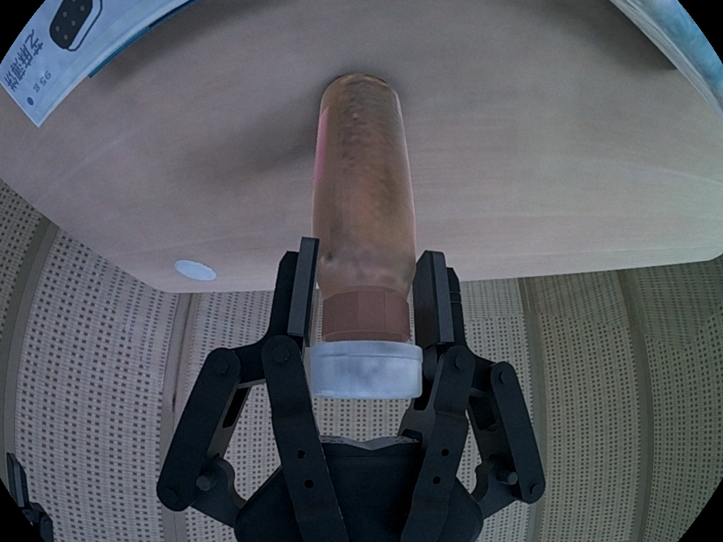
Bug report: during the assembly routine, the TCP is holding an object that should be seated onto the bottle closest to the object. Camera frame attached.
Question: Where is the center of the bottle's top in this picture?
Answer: x=365, y=340
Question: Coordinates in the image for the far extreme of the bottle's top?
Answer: x=365, y=348
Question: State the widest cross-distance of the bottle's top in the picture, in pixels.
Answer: 89
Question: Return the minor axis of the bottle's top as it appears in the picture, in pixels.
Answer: 18
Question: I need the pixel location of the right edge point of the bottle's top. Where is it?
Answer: x=410, y=340
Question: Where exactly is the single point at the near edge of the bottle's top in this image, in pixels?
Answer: x=365, y=330
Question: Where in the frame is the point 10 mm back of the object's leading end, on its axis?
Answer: x=365, y=378
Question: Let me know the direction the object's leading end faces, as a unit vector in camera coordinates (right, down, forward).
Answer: [0.01, -0.90, 0.43]
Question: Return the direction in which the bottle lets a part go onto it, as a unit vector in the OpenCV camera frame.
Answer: [0.02, -0.90, 0.43]
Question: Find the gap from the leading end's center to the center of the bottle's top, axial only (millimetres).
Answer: 5
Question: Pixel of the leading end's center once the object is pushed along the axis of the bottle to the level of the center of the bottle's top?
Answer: x=366, y=337
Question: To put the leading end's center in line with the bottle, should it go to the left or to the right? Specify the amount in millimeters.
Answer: 0 mm
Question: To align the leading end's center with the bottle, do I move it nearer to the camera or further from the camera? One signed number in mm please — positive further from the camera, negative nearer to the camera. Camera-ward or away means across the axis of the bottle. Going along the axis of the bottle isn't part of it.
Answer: 6
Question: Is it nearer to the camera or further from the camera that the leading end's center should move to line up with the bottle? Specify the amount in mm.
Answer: 6 mm further
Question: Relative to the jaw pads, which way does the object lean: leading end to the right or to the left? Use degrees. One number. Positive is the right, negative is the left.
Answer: -1
